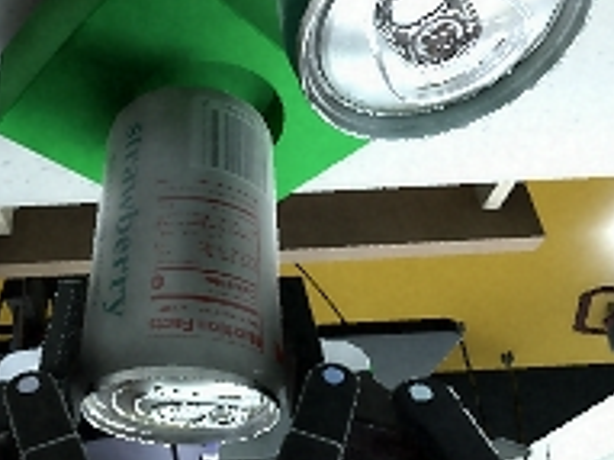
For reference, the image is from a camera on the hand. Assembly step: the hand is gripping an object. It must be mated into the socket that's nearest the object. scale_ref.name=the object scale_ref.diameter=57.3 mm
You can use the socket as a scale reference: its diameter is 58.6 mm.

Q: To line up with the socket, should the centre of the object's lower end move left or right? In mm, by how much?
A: 4.7 mm right
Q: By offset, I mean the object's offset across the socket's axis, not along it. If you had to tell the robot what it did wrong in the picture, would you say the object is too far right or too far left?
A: I'd say it's too far left.
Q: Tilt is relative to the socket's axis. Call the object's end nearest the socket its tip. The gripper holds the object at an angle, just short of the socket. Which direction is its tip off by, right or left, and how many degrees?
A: Right, 4 degrees
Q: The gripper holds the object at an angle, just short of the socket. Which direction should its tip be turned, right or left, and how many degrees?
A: Left, 4 degrees
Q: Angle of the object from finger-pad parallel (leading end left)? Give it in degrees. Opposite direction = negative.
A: -2
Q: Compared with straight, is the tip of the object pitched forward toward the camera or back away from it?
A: The tip is pitched back away from the camera.
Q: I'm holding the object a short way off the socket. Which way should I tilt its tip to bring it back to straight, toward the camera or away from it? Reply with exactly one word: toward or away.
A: toward
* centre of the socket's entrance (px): [203, 127]
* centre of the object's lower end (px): [190, 133]
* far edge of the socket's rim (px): [206, 180]
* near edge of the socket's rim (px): [199, 61]
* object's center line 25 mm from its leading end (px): [188, 187]
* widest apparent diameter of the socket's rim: 164 px
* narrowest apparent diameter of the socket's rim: 118 px
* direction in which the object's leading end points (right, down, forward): [0.03, -0.86, 0.51]
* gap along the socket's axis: 3.6 mm
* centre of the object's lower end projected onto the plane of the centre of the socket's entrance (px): [189, 126]
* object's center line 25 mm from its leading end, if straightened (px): [193, 188]
